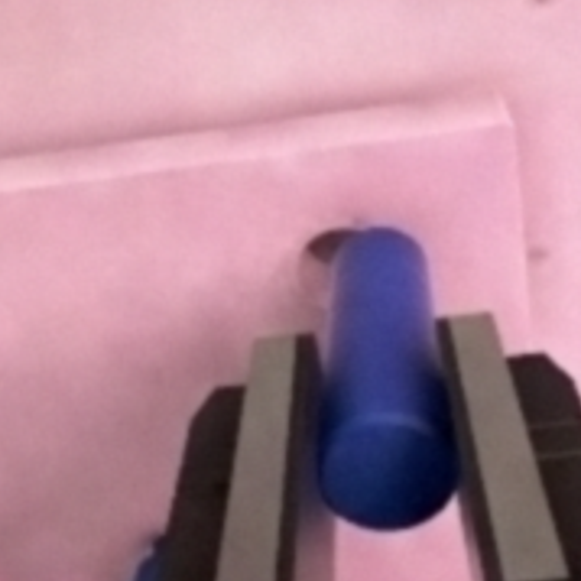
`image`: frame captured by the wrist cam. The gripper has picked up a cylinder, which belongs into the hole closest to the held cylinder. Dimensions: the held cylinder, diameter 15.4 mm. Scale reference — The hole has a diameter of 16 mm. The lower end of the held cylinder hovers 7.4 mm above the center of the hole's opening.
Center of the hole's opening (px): (344, 271)
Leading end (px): (380, 269)
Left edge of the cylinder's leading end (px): (331, 269)
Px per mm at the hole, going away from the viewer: 5.1
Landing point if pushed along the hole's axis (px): (378, 245)
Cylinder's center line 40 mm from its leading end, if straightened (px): (391, 450)

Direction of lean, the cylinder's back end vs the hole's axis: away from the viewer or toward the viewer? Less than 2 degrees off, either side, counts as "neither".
Toward

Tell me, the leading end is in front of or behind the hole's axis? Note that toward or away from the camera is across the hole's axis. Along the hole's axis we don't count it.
In front
